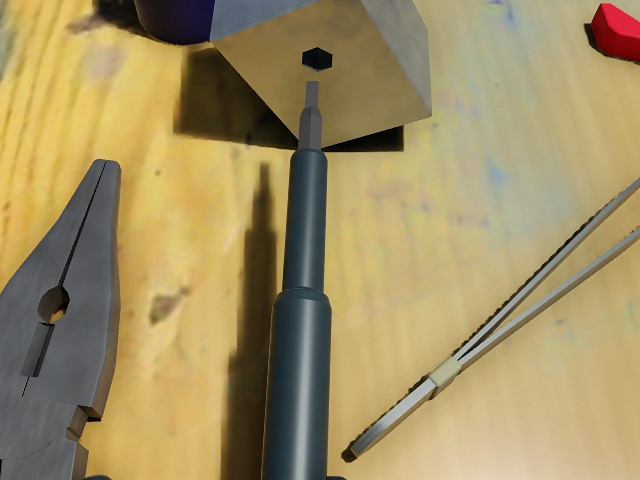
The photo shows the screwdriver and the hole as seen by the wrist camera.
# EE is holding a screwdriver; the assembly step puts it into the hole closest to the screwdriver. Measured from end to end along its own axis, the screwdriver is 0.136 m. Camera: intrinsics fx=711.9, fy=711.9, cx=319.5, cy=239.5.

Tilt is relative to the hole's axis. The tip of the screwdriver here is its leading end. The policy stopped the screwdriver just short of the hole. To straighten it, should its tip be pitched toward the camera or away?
Its tip should be pitched away from the camera.

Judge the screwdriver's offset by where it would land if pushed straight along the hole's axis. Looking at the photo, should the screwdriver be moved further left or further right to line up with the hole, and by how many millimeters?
Further right, 0.7 mm
